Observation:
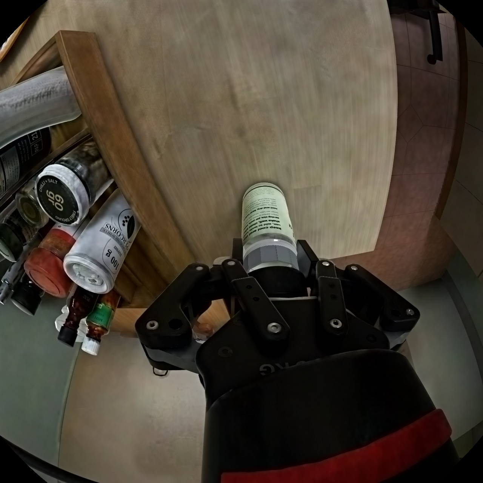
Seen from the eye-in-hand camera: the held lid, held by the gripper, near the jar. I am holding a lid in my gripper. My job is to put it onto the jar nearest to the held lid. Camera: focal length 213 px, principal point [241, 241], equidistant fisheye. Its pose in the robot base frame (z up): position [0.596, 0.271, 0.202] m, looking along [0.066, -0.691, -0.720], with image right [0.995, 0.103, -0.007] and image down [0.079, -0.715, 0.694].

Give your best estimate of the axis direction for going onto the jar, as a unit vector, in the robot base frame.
[0.00, 0.00, -1.00]
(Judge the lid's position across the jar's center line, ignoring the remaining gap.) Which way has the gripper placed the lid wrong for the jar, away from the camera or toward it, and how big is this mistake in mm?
Toward the camera, 2.0 mm.
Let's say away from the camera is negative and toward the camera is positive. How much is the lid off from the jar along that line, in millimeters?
+2.0 mm
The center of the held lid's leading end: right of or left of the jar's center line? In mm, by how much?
Left, 0.3 mm
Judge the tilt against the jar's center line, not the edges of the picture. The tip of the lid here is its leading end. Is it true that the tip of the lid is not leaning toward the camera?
No
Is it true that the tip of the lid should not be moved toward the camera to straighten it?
Yes
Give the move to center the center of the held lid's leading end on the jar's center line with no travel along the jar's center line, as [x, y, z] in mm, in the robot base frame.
[0.8, -1.8, 0.0]
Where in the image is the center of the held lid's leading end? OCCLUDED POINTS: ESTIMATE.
[272, 284]
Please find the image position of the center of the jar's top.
[271, 278]
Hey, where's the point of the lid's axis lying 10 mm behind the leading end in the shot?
[273, 296]
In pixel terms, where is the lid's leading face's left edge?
[238, 287]
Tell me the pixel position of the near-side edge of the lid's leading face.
[270, 266]
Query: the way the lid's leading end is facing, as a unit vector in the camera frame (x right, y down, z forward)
[-0.01, -0.76, 0.65]
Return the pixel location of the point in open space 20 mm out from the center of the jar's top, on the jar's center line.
[274, 301]
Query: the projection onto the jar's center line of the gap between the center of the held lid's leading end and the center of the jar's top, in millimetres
6.4 mm
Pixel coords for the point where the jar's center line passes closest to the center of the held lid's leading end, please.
[272, 285]
